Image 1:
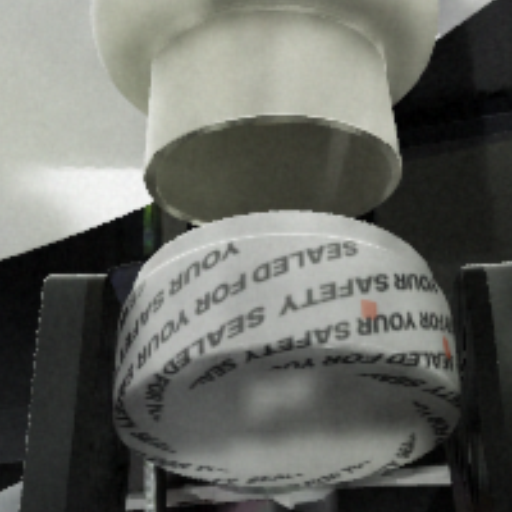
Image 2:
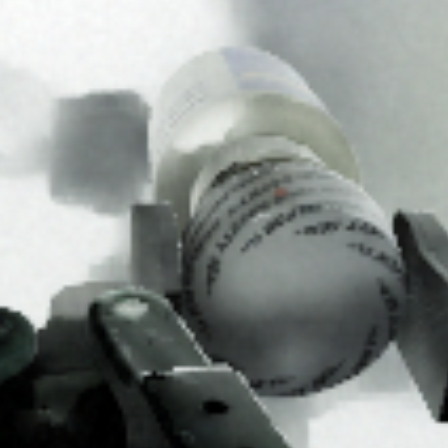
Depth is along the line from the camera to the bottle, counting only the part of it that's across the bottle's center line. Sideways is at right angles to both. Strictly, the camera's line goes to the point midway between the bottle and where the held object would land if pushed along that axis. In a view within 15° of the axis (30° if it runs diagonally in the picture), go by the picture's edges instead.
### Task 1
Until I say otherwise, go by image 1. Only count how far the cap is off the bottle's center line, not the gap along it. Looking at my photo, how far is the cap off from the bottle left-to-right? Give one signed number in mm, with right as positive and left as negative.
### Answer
+0.8 mm
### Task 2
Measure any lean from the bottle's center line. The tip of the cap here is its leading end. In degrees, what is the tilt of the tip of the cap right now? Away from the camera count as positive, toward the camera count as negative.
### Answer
+11°
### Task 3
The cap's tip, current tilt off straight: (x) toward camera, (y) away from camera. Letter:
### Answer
y
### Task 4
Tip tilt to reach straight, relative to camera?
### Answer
11° toward the camera.
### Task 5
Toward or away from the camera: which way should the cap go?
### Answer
Toward the camera
